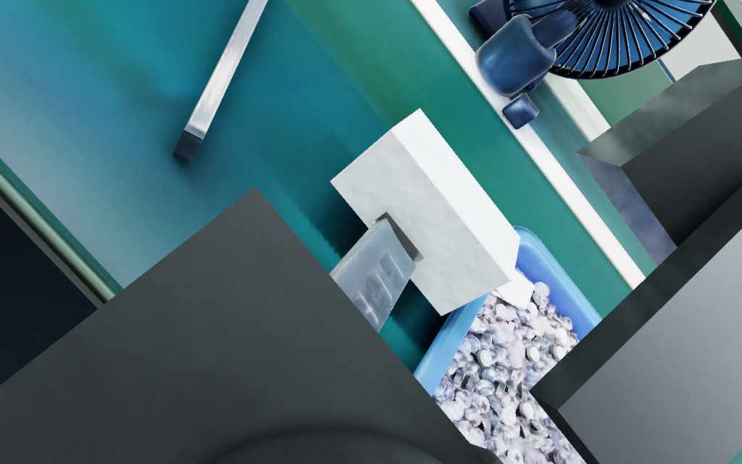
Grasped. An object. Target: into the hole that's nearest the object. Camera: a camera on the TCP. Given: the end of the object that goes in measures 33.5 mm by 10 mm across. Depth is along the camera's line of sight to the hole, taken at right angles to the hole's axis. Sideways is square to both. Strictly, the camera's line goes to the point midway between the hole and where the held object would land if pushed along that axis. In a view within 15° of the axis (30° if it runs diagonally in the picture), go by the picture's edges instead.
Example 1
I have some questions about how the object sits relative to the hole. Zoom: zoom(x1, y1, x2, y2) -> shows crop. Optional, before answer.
zoom(300, 160, 460, 320)
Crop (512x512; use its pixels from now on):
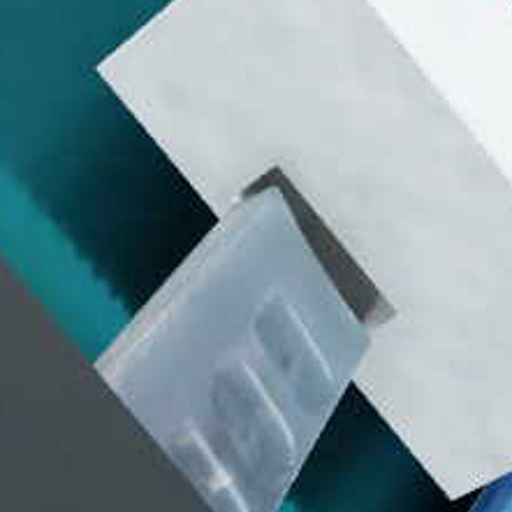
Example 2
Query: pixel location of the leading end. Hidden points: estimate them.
(302, 273)
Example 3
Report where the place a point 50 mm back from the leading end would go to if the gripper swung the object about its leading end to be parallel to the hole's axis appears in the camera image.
(197, 424)
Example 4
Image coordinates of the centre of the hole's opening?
(314, 256)
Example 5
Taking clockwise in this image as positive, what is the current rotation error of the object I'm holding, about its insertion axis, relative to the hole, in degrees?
+8°
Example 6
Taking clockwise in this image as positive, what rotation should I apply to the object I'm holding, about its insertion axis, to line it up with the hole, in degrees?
-8°
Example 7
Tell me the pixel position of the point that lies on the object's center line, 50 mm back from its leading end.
(197, 423)
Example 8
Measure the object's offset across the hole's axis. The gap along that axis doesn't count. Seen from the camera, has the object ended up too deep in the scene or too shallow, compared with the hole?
Too shallow
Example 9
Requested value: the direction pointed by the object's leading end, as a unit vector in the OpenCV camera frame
[0.36, -0.42, 0.84]
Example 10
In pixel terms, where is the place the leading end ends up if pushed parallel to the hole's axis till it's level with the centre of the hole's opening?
(323, 244)
